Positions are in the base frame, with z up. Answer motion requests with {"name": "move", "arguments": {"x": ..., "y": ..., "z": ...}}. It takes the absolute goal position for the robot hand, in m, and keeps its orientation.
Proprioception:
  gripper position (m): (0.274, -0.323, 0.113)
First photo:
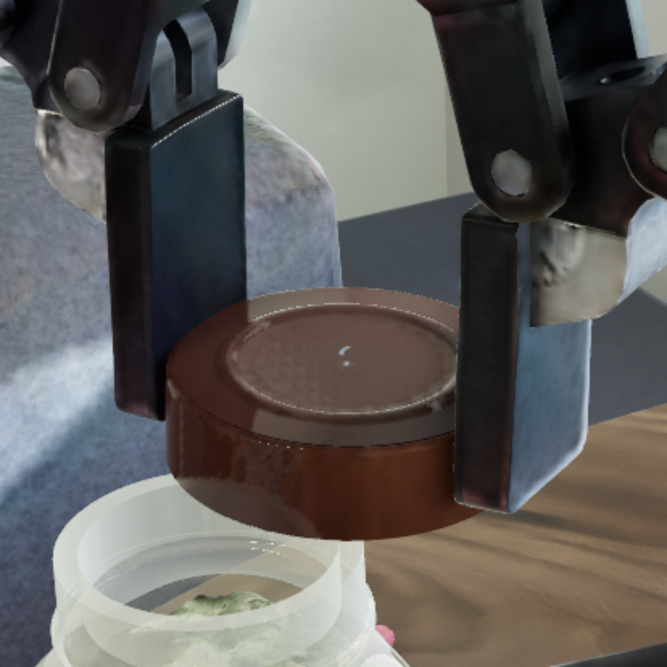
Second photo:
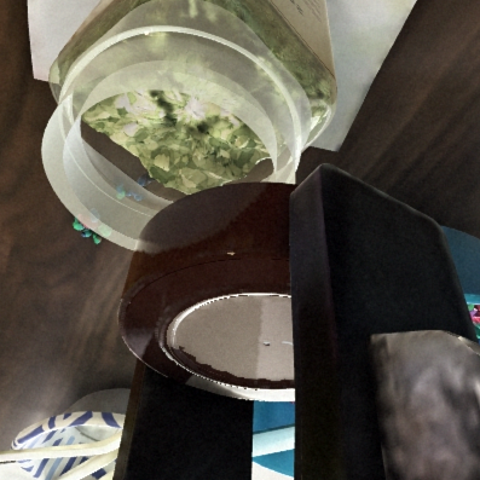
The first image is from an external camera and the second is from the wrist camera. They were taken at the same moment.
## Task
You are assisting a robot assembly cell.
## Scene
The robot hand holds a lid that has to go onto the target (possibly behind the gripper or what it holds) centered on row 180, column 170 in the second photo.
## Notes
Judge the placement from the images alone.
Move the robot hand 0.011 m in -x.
{"name": "move", "arguments": {"x": 0.263, "y": -0.323, "z": 0.113}}
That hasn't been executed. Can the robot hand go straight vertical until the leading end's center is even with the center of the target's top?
{"name": "move", "arguments": {"x": 0.274, "y": -0.323, "z": 0.109}}
